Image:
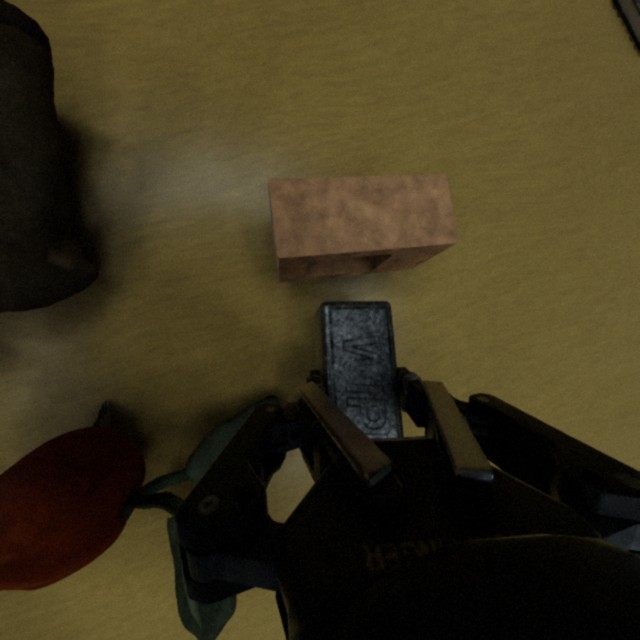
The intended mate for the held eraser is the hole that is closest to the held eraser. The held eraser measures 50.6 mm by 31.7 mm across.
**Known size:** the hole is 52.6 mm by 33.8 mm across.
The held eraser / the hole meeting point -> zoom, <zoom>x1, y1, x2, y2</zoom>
<zoom>220, 200, 520, 500</zoom>
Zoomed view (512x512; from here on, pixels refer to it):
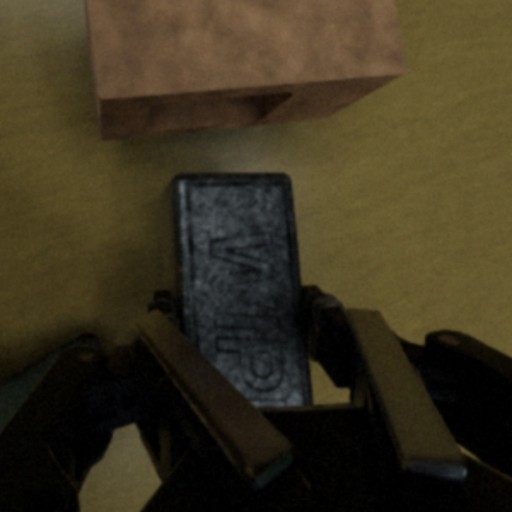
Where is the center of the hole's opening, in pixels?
[212, 113]
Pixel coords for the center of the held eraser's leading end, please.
[222, 179]
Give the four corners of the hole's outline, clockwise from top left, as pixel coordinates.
[149, 104], [297, 91], [260, 120], [141, 132]
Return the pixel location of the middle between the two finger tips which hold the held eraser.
[230, 307]
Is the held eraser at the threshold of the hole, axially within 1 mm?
no
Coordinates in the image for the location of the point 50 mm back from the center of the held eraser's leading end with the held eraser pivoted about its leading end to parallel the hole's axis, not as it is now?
[240, 295]
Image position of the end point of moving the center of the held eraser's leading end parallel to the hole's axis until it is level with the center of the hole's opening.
[214, 127]
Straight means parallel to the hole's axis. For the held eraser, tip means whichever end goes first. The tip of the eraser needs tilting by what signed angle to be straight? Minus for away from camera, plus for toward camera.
+5°
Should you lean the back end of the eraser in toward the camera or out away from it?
away
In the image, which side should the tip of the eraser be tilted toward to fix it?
Left
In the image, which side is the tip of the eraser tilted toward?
Right
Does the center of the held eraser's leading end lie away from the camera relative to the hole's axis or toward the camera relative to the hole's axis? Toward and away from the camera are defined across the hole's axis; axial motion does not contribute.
away
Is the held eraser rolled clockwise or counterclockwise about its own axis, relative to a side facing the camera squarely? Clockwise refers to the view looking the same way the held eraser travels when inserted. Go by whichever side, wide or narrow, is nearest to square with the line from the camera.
clockwise
